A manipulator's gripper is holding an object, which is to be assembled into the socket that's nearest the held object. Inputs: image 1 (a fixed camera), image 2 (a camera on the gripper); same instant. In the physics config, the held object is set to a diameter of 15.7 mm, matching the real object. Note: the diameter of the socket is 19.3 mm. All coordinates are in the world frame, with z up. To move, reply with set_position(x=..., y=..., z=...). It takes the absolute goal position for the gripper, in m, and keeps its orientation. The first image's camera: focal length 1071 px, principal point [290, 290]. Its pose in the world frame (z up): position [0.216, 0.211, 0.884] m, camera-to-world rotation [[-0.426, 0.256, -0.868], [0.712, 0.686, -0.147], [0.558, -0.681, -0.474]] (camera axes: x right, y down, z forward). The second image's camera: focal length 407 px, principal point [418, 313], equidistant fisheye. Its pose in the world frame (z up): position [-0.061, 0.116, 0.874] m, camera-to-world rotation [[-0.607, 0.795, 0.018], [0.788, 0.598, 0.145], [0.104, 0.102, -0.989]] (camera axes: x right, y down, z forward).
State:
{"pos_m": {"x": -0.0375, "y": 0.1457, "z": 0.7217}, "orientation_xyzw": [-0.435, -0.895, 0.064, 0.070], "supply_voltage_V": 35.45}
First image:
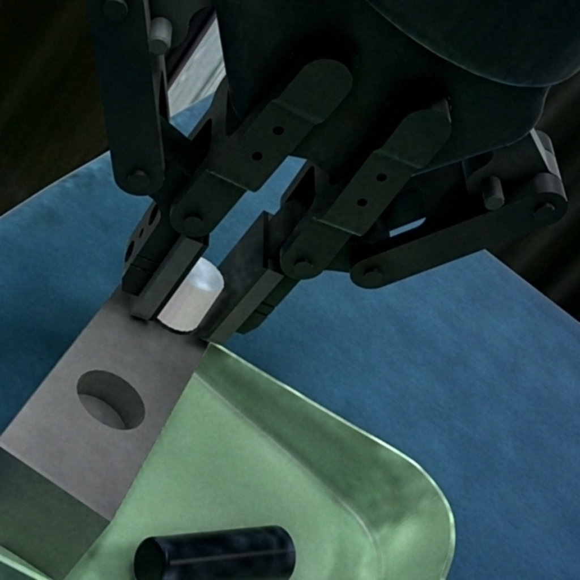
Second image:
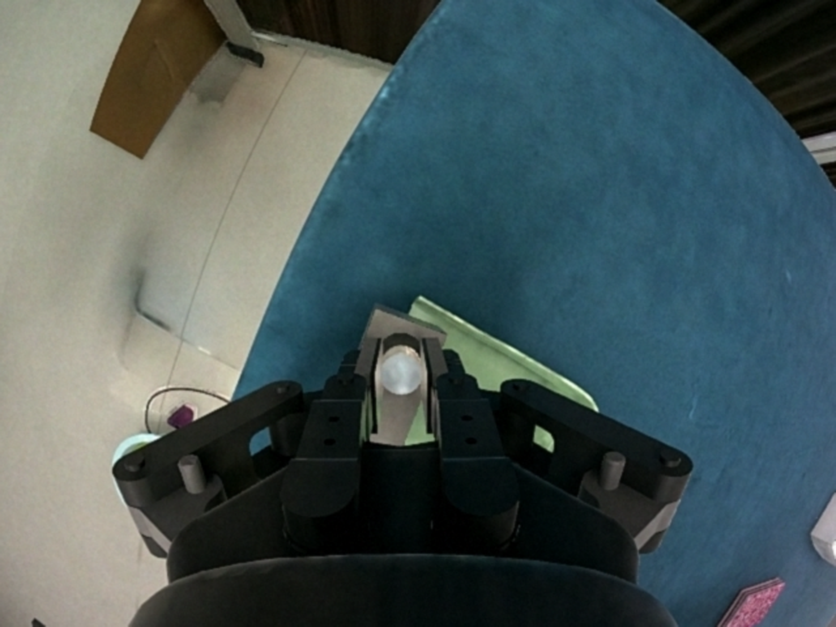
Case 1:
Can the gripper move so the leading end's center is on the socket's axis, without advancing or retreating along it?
set_position(x=-0.0397, y=0.1439, z=0.7217)
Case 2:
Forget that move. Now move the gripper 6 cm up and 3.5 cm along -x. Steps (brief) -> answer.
Now at {"x": -0.0375, "y": 0.1457, "z": 0.7217}
Move by {"x": -0.0350, "y": 0.0000, "z": 0.0600}
x: -0.0375 - 0.0350 = -0.0725
y: 0.1457 + 0.0000 = 0.1457
z: 0.7217 + 0.0600 = 0.7817
=> set_position(x=-0.0725, y=0.1457, z=0.7817)
